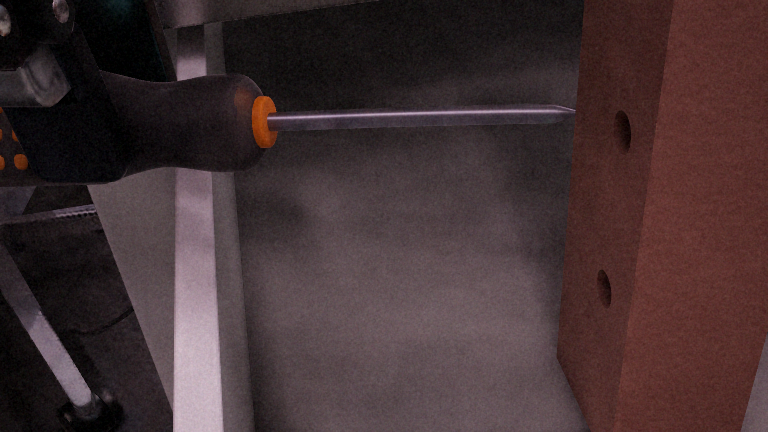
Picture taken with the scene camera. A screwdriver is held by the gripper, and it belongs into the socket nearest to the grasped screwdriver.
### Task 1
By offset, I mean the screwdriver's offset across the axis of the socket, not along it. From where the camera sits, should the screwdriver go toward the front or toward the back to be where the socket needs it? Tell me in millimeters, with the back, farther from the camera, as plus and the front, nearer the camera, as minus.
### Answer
-2.7 mm
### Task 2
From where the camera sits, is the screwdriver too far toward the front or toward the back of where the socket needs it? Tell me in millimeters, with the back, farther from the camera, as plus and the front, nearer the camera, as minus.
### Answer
+2.7 mm
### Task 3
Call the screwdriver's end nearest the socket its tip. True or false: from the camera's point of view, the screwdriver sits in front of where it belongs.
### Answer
False
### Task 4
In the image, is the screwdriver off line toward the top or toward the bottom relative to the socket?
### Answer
Toward the top
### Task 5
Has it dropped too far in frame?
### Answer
No
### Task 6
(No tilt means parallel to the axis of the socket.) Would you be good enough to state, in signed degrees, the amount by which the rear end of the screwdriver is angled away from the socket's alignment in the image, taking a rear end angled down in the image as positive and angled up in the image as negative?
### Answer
-4.6°
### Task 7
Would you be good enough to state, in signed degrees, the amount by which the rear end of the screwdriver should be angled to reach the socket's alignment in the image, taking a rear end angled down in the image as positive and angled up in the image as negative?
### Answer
+4.6°
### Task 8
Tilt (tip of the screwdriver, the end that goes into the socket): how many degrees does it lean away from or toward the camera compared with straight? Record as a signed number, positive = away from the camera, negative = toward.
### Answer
-16.5°
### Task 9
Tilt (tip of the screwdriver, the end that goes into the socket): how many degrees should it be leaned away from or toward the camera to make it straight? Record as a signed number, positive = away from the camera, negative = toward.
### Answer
16.5°
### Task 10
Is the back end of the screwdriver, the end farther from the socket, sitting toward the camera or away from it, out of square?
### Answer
Away from it
